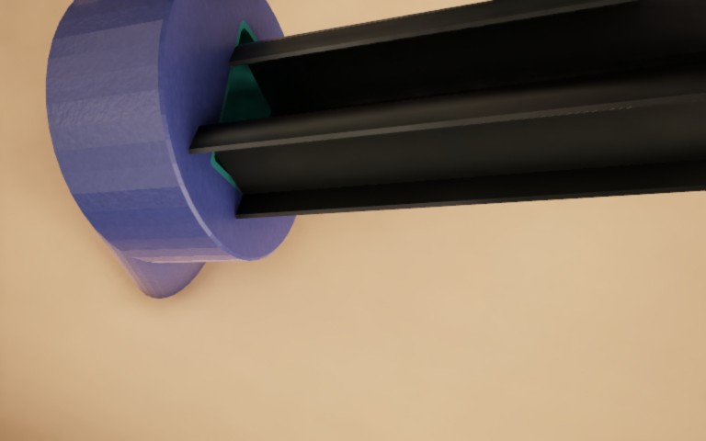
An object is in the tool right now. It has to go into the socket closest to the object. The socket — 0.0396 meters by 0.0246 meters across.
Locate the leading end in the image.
x=237, y=128

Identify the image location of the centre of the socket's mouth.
x=252, y=116

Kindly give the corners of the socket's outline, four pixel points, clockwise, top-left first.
x=242, y=23, x=281, y=84, x=261, y=206, x=213, y=159

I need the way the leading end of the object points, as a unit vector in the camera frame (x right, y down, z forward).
[-0.95, 0.05, 0.31]

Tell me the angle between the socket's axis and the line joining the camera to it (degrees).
63

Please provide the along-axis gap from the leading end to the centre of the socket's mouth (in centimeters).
0.04

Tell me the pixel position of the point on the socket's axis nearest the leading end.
x=253, y=116

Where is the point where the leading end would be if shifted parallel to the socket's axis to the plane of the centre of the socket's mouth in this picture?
x=236, y=128

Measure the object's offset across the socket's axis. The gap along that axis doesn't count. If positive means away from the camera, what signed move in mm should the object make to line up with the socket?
+9.4 mm

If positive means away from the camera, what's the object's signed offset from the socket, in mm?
-9.4 mm

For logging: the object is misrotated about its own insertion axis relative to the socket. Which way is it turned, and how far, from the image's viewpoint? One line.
clockwise 14 degrees

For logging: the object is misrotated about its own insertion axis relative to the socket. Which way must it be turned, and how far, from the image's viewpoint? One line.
counterclockwise 14 degrees

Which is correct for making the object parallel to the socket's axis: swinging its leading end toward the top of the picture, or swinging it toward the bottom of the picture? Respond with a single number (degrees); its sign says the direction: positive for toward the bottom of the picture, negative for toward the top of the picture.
-1

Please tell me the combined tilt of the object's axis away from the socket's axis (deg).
1
